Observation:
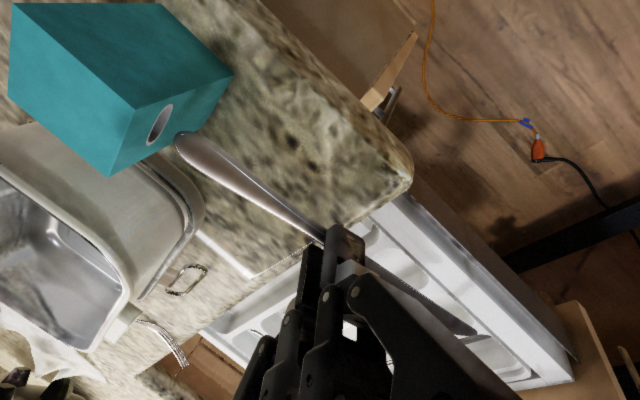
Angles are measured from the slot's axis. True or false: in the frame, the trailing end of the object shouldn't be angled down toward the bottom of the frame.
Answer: False
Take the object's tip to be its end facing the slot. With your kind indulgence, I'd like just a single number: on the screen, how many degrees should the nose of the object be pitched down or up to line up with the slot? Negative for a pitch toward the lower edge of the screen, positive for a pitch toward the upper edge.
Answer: +8°
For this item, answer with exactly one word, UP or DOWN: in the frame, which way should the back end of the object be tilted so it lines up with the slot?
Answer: DOWN
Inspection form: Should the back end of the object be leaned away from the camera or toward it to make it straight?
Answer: The back end should be leaned 9° toward the camera.
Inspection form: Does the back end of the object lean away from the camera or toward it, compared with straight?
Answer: The back end leans 9° away from the camera.
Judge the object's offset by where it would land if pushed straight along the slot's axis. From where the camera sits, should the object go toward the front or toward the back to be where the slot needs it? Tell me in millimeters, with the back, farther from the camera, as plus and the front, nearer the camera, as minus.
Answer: -7.7 mm
